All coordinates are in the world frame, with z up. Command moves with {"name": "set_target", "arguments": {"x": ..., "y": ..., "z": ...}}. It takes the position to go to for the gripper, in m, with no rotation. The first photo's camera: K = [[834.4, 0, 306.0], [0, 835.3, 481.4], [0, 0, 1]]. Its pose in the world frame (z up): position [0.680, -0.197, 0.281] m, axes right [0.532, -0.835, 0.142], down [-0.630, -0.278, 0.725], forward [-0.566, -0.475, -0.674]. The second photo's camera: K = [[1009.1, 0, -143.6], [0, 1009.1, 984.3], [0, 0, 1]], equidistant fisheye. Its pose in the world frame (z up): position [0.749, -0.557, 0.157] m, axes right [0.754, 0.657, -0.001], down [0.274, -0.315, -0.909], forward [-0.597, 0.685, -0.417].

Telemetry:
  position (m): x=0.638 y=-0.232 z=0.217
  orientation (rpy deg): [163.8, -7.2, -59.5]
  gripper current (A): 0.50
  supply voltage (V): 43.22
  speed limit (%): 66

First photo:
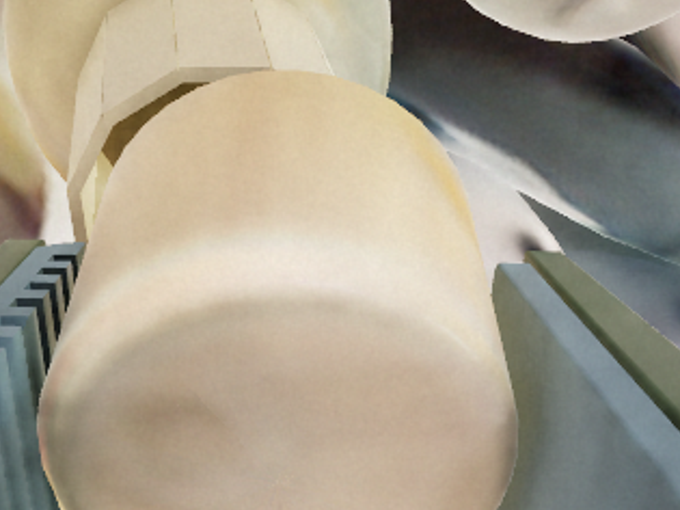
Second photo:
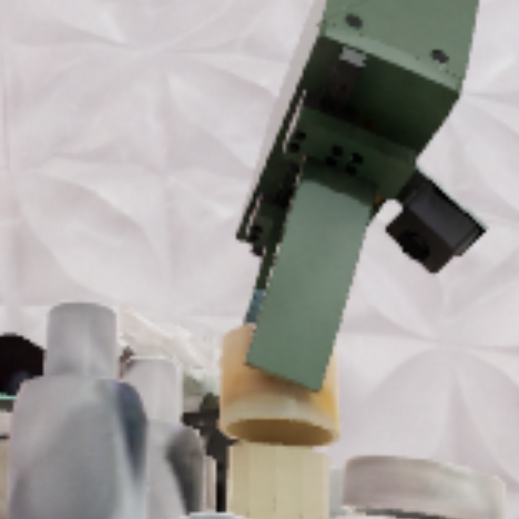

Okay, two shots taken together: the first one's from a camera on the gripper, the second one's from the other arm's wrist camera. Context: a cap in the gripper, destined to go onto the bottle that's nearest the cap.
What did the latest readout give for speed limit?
66%
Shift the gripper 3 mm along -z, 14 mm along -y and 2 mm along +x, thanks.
{"name": "set_target", "arguments": {"x": 0.640, "y": -0.246, "z": 0.214}}
